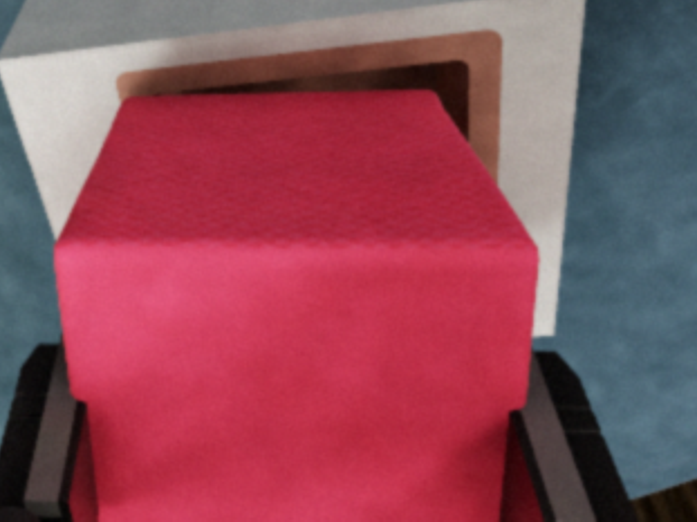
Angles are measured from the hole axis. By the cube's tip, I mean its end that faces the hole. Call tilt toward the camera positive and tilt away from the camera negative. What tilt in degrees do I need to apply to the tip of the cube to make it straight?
+14°

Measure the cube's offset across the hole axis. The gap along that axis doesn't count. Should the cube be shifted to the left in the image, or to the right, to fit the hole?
It should be shifted to the right.

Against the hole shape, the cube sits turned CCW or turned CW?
CW

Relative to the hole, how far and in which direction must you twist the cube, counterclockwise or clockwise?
Twist it 6° counterclockwise.
